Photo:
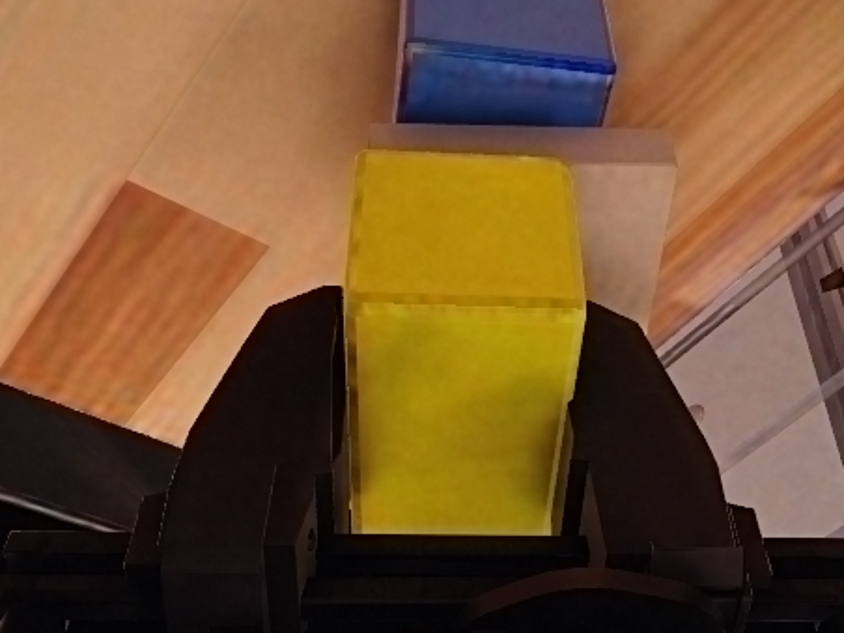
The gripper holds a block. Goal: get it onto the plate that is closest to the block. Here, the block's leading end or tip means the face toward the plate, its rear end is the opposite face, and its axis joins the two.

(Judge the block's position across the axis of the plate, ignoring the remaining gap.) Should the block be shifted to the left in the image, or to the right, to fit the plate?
It should be shifted to the right.
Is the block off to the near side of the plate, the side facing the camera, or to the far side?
far
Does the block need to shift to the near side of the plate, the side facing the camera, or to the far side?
near
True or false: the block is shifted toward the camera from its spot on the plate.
False
